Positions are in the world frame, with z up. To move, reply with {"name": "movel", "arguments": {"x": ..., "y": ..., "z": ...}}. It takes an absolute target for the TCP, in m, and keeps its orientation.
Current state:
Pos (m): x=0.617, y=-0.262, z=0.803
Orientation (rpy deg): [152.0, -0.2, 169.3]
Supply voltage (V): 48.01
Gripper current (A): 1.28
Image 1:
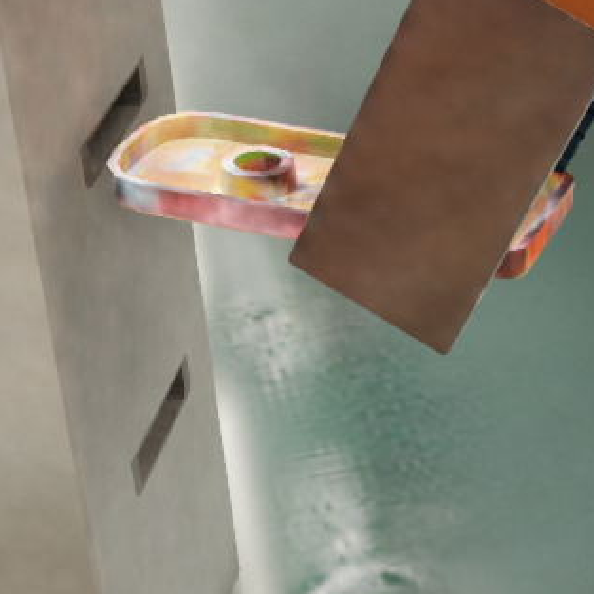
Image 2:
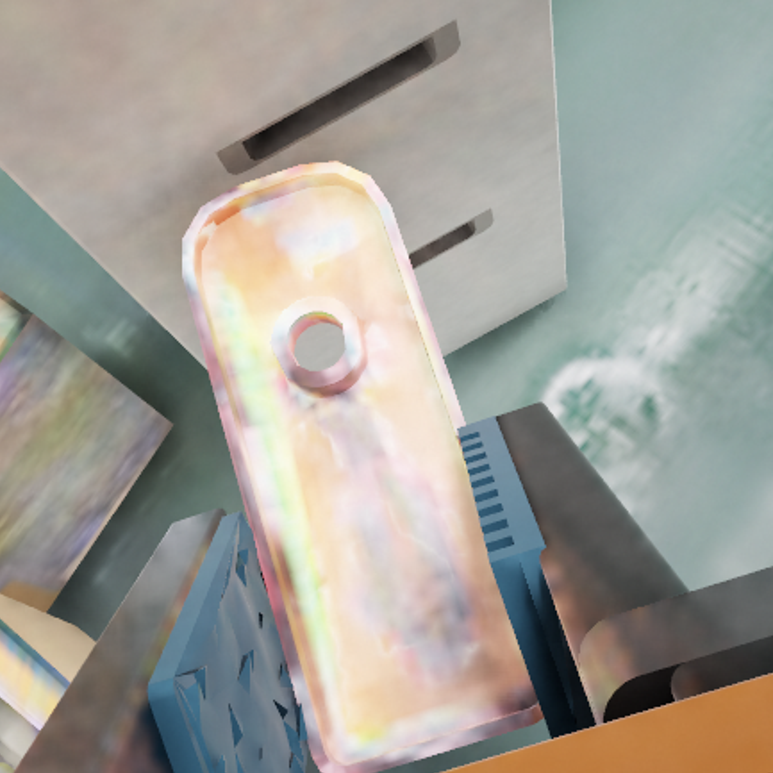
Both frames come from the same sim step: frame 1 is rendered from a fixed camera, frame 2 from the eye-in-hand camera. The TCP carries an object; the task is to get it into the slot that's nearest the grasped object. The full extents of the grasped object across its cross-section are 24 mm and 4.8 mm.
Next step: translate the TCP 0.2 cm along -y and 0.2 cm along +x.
{"name": "movel", "arguments": {"x": 0.619, "y": -0.264, "z": 0.803}}
